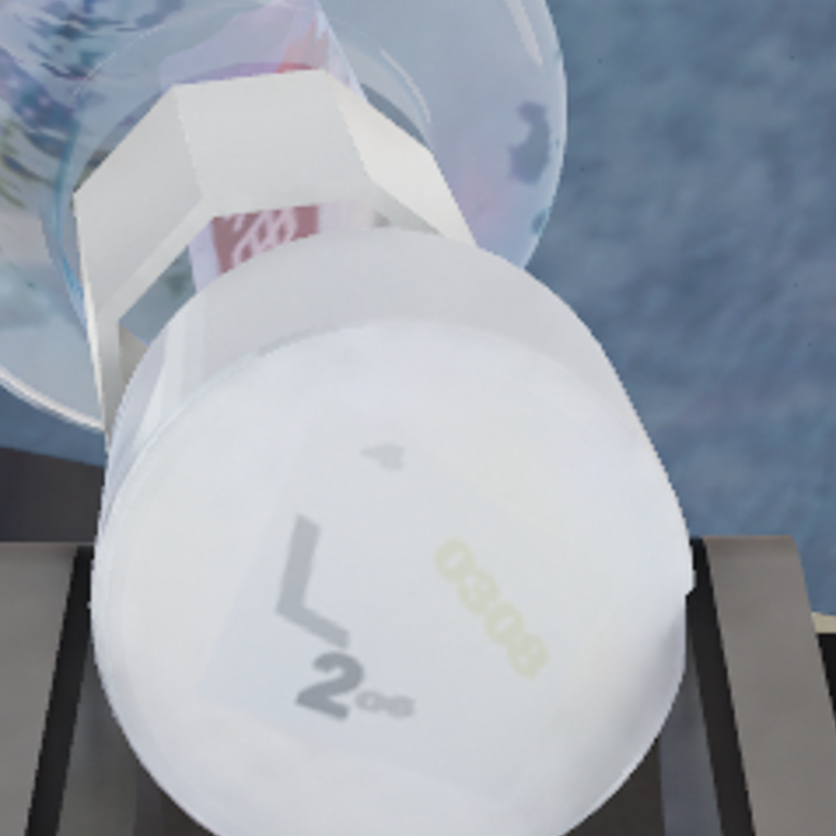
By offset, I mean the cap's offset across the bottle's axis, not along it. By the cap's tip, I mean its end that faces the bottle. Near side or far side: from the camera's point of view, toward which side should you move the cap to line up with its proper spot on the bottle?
Near side

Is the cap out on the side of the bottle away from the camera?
Yes

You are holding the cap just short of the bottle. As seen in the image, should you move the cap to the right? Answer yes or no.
No

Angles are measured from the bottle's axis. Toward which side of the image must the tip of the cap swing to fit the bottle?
Left

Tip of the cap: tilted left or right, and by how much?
Right by 3°

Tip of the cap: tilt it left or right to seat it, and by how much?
Left by 3°

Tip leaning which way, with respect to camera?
Away from the camera.

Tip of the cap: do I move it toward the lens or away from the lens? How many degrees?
Toward the lens, 14°

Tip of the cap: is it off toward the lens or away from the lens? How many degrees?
Away from the lens, 14°
